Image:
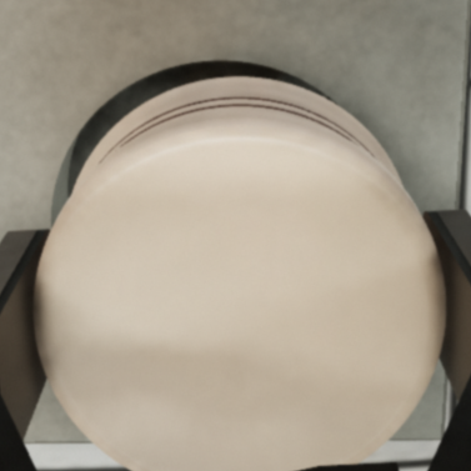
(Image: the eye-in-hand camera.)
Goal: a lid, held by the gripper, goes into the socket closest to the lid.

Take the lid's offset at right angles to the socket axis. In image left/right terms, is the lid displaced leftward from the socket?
No

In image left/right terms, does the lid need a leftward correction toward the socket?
Yes
